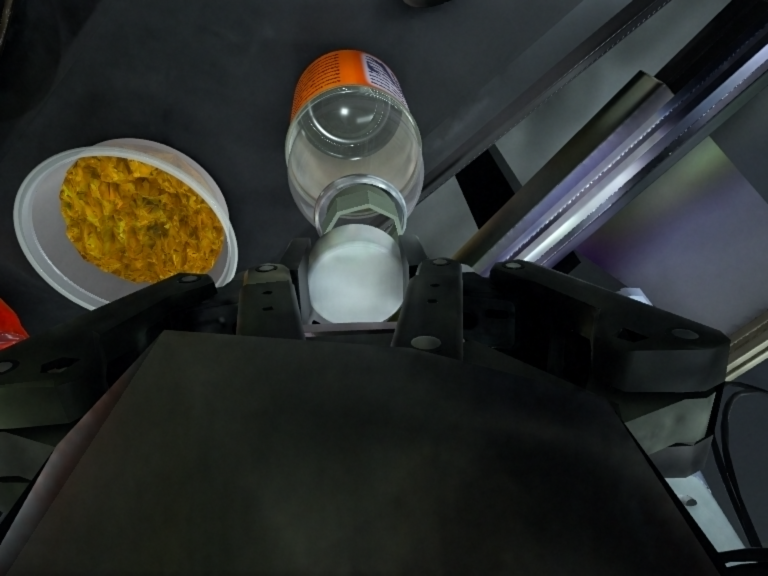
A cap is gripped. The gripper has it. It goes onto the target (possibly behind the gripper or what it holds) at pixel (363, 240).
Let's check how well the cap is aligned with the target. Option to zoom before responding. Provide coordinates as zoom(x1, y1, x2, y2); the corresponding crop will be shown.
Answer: zoom(240, 170, 430, 360)
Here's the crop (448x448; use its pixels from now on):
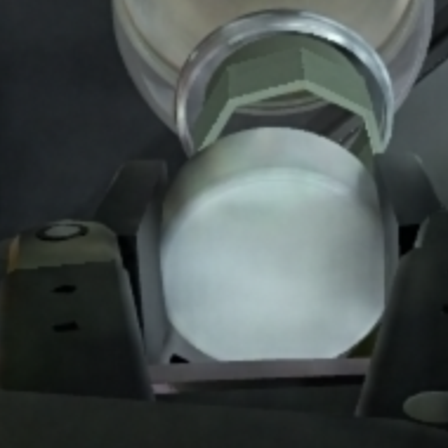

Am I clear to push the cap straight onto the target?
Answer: Not yet. Tilt the cap's tail end 5.0 degrees to the far side, pivoting on its leading end. Shift the cap 3.7 mm right and 8.5 mm to the near side. Then slide it straight on.
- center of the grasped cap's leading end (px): (273, 230)
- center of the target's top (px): (292, 165)
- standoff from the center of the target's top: 4.2 mm
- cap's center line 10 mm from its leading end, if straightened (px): (276, 271)
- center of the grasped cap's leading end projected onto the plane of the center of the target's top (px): (272, 214)
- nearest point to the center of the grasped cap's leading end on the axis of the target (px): (293, 181)
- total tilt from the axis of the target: 5.1 degrees
